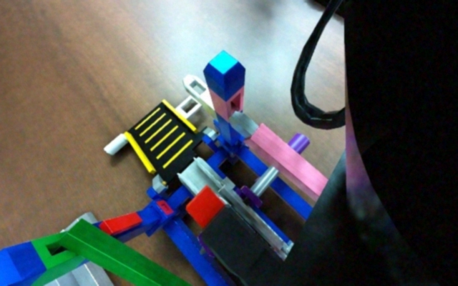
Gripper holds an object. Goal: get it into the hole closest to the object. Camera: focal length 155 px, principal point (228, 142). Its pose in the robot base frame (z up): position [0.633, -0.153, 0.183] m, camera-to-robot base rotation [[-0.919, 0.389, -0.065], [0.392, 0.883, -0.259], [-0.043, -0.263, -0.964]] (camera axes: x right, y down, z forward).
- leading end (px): (231, 115)
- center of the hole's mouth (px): (235, 106)
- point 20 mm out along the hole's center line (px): (265, 131)
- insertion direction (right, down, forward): [-0.71, -0.67, 0.21]
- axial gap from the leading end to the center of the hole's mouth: 2.2 mm
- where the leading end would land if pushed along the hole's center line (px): (228, 112)
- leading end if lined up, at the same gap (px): (238, 108)

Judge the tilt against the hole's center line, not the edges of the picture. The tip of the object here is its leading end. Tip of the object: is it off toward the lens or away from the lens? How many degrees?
Toward the lens, 18°

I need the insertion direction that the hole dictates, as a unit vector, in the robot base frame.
[0.38, -0.92, 0.00]

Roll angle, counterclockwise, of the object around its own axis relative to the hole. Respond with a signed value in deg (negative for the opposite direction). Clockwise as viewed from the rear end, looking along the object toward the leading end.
1

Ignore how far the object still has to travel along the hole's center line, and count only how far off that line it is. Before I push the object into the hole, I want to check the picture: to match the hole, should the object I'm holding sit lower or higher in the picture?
higher

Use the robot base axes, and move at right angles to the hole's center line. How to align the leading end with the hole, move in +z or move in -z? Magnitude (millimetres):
-z, 0.2 mm

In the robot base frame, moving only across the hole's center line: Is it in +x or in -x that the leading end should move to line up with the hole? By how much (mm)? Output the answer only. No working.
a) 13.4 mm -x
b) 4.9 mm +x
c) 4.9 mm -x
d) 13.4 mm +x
c

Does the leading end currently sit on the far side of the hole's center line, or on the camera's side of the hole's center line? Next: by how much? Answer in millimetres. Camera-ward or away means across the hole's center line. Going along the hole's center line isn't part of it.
camera's side, 2.0 mm

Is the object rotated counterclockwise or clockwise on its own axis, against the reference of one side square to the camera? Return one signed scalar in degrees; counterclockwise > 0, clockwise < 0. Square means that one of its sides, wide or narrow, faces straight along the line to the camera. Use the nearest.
-17

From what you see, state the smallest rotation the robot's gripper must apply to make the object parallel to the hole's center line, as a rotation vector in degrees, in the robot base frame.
[16, 6, -7]
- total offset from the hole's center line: 5.3 mm
